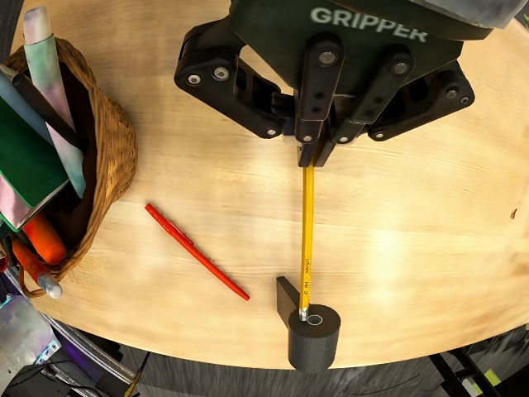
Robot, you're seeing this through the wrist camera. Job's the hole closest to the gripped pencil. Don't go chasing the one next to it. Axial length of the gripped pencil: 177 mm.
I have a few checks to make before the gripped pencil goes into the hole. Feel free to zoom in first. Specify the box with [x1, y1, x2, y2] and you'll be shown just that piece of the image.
[250, 260, 350, 360]
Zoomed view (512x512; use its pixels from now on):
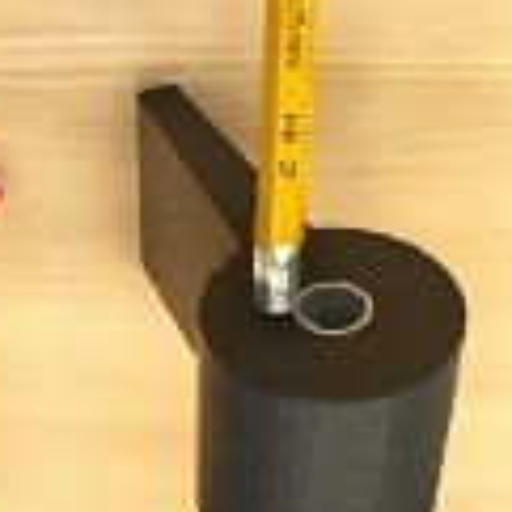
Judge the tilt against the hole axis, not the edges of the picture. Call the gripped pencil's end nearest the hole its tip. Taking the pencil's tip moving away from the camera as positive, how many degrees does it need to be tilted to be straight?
2°
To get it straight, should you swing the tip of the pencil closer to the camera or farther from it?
farther
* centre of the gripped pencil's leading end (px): (275, 299)
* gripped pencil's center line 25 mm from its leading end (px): (283, 179)
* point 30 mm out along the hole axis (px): (343, 167)
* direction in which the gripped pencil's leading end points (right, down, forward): [0.02, 0.98, 0.22]
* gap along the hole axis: 1.8 mm
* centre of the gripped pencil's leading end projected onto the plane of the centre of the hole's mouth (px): (275, 306)
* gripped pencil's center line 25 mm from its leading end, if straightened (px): (280, 182)
